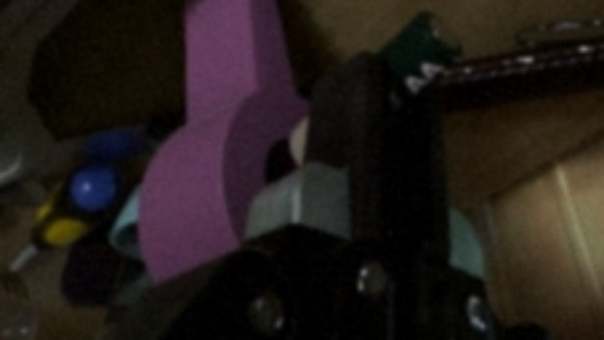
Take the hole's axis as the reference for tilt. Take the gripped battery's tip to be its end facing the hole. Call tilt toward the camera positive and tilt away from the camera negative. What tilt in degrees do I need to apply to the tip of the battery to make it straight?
+3.6°

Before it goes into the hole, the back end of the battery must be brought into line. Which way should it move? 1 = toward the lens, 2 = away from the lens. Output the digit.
2

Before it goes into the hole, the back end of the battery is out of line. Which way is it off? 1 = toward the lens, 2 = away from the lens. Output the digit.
1

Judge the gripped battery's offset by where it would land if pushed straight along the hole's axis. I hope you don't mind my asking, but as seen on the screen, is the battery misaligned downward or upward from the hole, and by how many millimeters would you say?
Upward, 3.6 mm

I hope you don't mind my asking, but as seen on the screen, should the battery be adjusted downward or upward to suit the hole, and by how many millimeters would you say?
Downward, 3.6 mm

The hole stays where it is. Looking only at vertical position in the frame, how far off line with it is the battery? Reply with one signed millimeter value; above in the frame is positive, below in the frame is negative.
+3.6 mm

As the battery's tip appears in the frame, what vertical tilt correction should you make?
Tip tilted up
